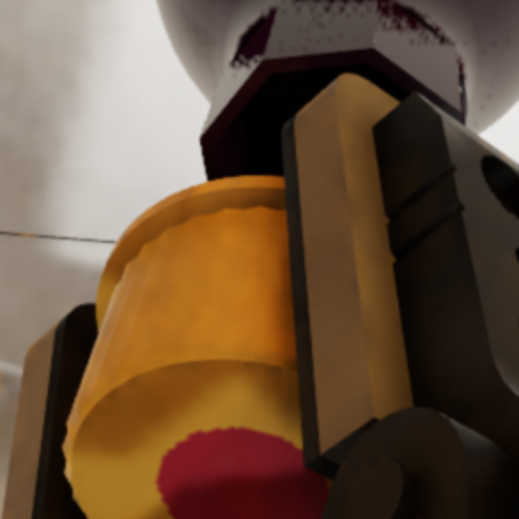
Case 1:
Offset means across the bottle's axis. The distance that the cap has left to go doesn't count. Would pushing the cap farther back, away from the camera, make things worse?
Yes

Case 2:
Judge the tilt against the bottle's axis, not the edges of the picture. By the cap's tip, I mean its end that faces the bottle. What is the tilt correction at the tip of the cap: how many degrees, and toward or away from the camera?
9° away from the camera

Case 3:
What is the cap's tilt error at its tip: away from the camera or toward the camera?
The tip is off by 9° toward the camera.

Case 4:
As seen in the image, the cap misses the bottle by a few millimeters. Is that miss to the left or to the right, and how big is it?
To the left, 3.5 mm

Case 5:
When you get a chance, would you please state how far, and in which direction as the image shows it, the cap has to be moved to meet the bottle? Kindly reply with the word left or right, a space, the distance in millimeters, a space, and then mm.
right 3.5 mm

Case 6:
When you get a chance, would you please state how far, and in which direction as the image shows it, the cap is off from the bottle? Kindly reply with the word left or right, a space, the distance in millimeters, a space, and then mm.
left 3.5 mm
